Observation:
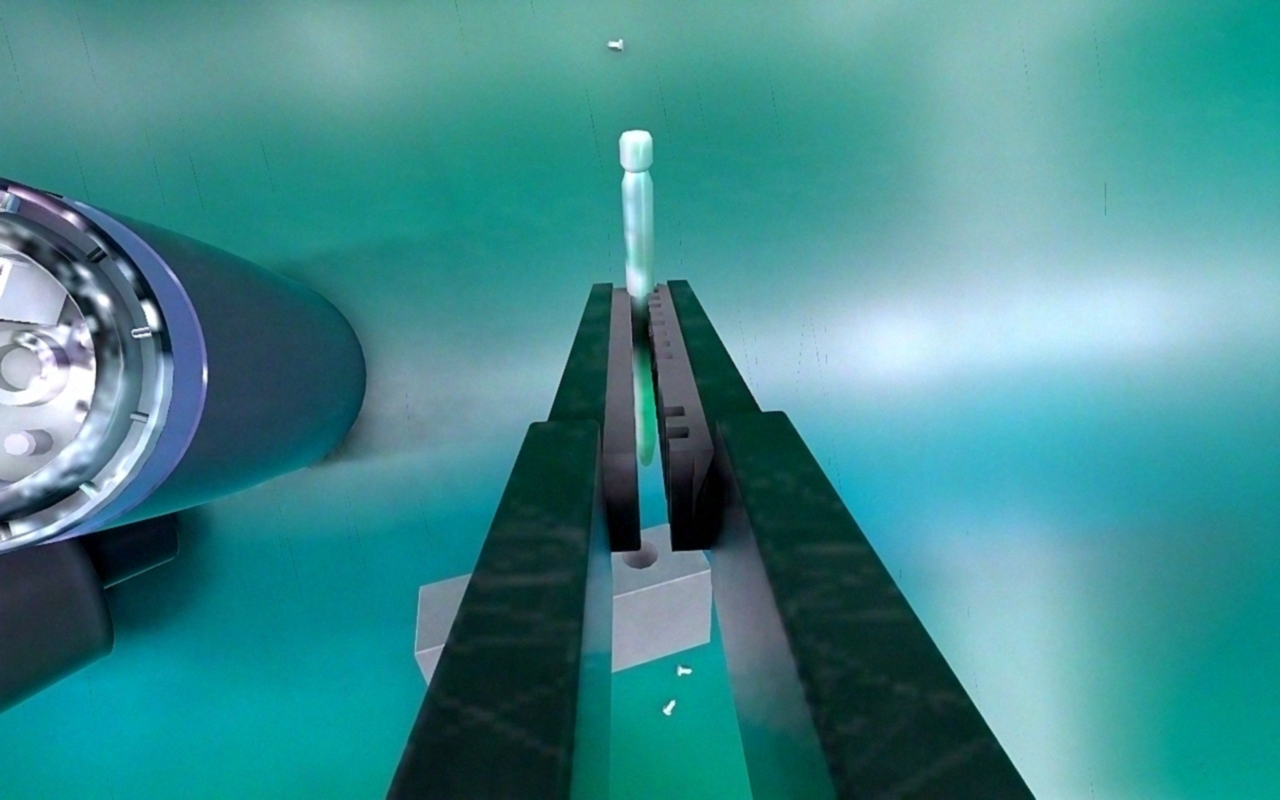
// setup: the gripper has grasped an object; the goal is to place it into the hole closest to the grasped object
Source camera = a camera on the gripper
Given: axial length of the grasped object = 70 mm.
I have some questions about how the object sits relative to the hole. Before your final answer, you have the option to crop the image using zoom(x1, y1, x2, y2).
zoom(500, 330, 790, 620)
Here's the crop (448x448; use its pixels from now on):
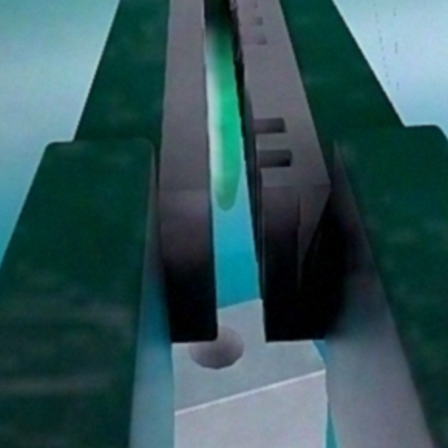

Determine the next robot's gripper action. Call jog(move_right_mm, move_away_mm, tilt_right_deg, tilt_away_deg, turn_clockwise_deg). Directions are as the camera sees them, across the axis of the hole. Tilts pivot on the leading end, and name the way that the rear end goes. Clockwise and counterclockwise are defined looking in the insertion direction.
jog(-2.7, 0.7, 0, 8, 0)

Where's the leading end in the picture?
[226, 215]

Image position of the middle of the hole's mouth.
[216, 346]

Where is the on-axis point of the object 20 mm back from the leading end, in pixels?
[222, 110]

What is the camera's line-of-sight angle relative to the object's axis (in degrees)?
44

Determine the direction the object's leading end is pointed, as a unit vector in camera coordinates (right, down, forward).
[0.03, 0.78, 0.62]

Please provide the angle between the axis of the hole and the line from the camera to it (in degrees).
42

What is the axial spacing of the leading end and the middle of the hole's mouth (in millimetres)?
28.2

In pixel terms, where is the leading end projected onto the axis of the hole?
[207, 213]

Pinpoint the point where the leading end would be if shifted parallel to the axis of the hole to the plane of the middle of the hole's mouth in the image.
[232, 348]
